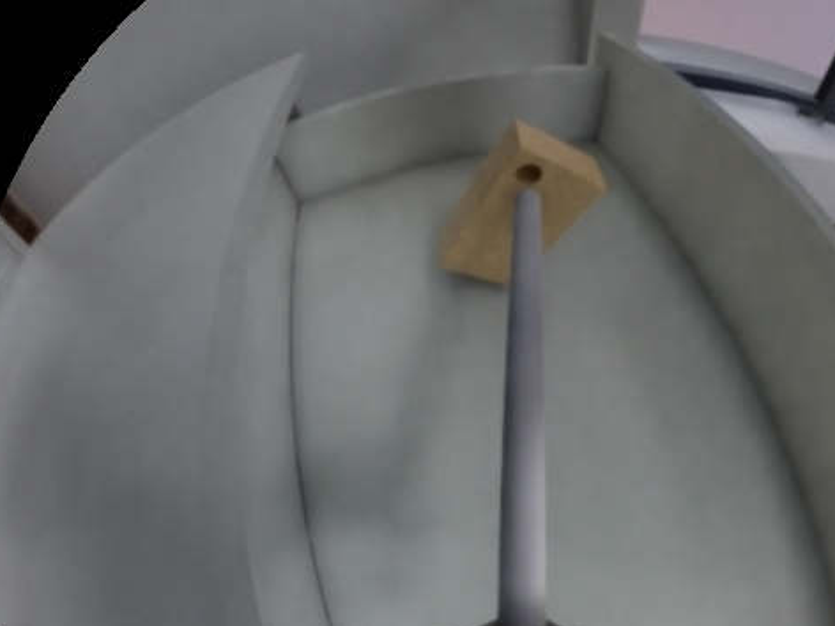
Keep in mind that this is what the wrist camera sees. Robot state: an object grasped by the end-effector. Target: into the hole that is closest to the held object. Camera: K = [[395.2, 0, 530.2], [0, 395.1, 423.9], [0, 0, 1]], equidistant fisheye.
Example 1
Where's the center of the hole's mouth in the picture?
(528, 174)
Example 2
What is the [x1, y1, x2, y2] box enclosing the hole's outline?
[515, 163, 542, 184]
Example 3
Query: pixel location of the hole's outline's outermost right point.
(542, 171)
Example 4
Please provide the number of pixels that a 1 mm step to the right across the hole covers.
2.2
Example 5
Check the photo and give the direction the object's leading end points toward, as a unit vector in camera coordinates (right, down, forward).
[0.00, -0.90, 0.44]
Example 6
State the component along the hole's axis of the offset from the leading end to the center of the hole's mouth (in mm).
11.2 mm
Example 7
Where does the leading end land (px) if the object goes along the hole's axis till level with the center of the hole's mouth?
(524, 182)
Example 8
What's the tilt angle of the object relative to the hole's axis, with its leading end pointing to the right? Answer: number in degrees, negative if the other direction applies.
6
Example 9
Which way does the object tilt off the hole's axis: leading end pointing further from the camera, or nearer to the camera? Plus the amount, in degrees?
further, 9 deg
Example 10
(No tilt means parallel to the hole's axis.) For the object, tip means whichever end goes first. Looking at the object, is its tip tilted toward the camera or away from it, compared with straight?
away
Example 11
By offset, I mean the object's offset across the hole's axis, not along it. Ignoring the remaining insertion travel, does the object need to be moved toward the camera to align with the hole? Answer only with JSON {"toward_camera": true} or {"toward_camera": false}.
{"toward_camera": true}
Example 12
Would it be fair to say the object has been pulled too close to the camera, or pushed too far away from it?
pushed
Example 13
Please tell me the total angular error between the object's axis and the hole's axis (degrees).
11 deg
